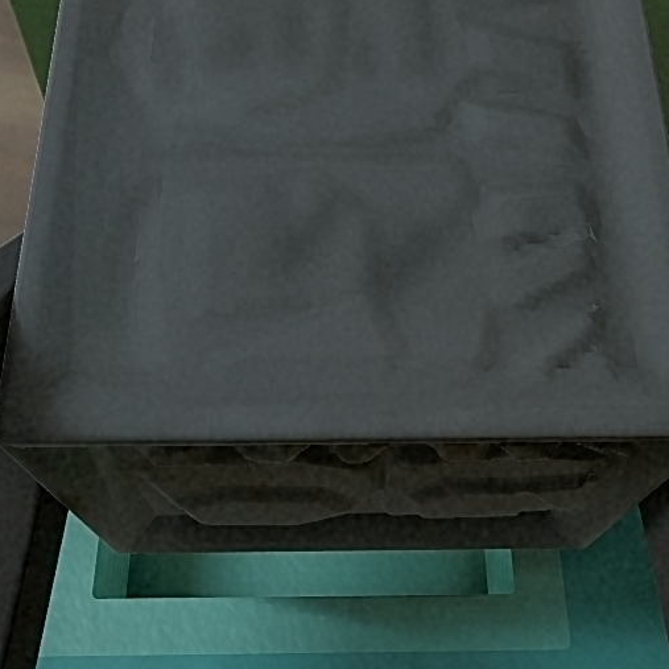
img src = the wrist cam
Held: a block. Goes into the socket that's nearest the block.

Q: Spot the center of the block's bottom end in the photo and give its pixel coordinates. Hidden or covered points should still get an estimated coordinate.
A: (349, 319)

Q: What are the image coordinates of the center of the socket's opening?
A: (306, 389)

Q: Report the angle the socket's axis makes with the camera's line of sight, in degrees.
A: 21°

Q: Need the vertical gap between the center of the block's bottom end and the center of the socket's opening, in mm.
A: 24.4 mm

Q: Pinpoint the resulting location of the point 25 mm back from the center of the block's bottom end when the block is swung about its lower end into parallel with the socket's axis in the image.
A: (352, 222)

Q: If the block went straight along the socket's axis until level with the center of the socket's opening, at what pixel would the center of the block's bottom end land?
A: (346, 391)

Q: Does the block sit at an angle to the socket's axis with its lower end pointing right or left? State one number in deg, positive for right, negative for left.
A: 0

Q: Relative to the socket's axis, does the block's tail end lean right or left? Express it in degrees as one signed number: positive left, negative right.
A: 0

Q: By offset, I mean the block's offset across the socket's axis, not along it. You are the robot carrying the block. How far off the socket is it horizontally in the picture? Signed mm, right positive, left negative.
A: +5.8 mm

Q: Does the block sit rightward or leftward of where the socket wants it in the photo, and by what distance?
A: Rightward, 5.8 mm

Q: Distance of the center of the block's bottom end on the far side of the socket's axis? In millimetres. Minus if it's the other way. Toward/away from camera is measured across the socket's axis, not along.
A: -0.5

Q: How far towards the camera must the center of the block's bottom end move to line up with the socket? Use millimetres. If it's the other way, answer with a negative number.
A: -0.5

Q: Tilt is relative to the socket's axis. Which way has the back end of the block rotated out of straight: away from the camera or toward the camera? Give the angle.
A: Toward the camera, 6°

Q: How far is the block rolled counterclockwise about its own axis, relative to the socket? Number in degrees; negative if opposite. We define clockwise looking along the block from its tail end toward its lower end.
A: 0

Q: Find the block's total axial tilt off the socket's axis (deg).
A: 6°
